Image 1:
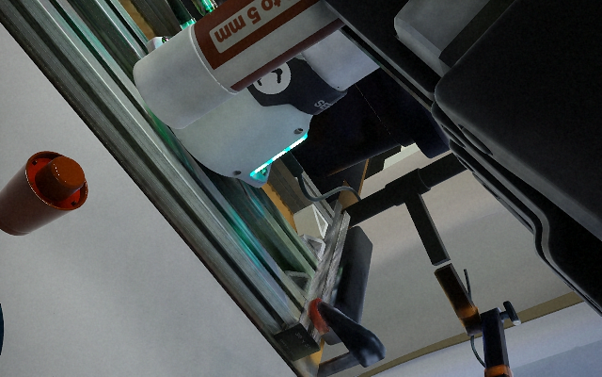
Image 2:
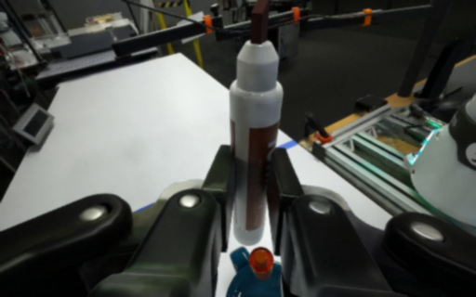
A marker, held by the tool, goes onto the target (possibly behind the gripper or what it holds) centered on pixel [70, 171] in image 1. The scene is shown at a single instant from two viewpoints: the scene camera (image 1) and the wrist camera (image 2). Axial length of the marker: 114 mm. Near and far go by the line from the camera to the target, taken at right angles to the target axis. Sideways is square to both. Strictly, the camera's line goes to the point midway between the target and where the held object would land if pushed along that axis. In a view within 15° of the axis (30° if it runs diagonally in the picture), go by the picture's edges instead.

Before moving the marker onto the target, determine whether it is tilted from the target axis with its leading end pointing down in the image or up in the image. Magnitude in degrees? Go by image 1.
Up, 4 deg
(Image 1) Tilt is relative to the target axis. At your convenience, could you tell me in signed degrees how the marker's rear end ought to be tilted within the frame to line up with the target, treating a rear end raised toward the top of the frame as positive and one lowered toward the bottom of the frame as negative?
+4°
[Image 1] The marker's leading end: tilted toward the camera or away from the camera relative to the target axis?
Toward
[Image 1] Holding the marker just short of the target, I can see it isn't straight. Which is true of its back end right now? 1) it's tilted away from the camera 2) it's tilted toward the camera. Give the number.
1
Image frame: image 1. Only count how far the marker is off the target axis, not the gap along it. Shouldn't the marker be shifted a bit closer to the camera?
No
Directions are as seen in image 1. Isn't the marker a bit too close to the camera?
Yes
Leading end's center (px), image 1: [160, 95]
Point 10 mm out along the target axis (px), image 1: [92, 153]
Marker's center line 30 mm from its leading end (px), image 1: [265, 26]
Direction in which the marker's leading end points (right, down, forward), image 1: [-0.84, 0.45, 0.30]
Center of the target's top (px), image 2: [260, 256]
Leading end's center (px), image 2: [248, 231]
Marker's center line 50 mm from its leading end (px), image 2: [251, 174]
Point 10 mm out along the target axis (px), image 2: [259, 250]
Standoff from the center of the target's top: 41.4 mm
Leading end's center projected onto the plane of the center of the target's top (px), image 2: [253, 259]
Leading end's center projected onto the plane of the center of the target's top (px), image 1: [56, 177]
